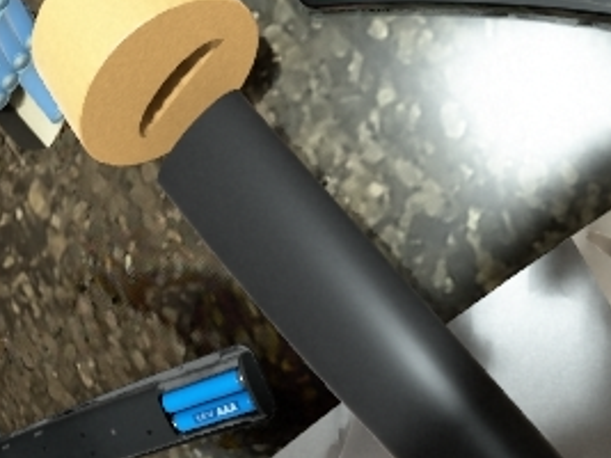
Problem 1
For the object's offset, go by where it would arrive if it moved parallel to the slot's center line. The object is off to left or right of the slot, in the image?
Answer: Left

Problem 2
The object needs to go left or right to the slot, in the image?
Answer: Right

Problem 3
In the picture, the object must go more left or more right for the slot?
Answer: More right

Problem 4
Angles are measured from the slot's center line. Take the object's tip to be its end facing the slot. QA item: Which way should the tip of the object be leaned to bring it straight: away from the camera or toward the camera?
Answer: The tip should be leaned 4° away from the camera.

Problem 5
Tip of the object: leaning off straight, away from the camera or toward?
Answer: Toward

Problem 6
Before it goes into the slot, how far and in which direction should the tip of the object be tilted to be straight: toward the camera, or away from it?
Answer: 4° away from the camera

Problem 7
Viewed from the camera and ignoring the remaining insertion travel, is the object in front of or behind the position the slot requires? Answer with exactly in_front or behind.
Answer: behind

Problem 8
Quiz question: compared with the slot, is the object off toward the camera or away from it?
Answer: Away from it
